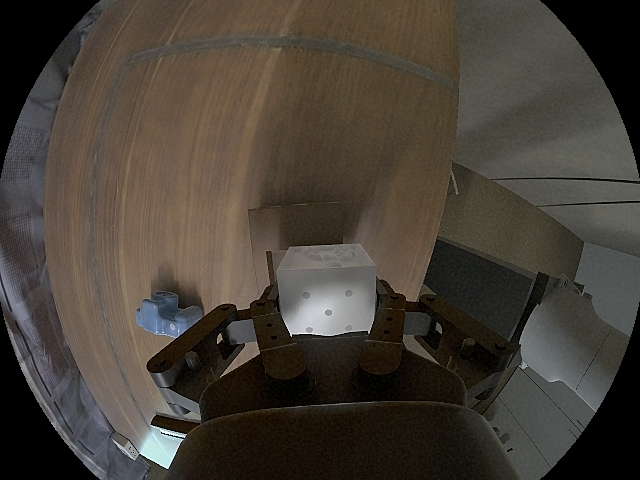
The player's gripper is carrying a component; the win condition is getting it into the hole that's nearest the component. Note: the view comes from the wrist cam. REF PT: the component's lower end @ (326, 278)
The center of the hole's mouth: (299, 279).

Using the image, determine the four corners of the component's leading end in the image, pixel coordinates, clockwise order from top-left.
(289, 246), (360, 243), (359, 306), (295, 309)

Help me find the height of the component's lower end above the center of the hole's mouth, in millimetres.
19.8

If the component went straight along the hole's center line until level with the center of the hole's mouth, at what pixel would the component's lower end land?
(325, 270)

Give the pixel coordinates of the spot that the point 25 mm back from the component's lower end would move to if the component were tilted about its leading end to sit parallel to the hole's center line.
(327, 291)

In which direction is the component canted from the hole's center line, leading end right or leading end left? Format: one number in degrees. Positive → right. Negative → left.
0

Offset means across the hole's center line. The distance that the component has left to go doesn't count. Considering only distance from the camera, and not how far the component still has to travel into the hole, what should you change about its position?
Move it farther from the camera

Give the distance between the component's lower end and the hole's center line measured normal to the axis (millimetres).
23.9
